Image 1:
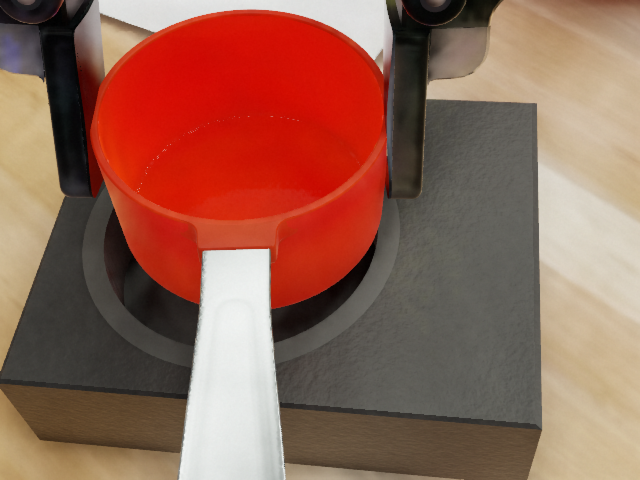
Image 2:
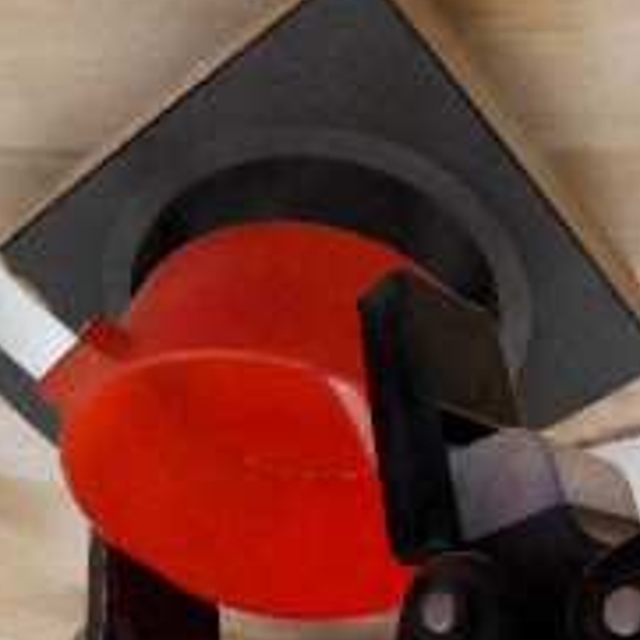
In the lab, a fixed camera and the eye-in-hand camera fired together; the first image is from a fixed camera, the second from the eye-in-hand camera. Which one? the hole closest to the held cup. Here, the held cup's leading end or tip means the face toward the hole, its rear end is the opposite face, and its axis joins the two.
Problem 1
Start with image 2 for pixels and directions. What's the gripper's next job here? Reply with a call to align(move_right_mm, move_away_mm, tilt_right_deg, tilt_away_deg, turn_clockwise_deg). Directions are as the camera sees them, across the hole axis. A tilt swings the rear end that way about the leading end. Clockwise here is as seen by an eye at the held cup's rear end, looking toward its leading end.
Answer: align(0.0, -4.3, 1, -3, 0)
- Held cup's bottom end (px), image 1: (253, 206)
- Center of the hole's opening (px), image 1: (240, 228)
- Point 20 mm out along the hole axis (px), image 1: (227, 174)
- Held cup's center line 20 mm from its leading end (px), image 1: (246, 149)
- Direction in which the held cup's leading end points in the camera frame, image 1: [0.02, 0.60, 0.80]
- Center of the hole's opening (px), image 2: (311, 326)
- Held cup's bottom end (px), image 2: (302, 363)
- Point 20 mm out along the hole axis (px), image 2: (294, 402)
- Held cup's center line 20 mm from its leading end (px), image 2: (281, 448)
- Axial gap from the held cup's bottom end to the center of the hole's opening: 5.3 mm
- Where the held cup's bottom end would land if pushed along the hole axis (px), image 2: (306, 345)
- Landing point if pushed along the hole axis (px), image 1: (256, 220)
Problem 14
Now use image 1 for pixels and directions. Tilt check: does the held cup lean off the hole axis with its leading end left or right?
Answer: Left
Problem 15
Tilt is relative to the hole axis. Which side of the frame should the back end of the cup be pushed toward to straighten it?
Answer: Left
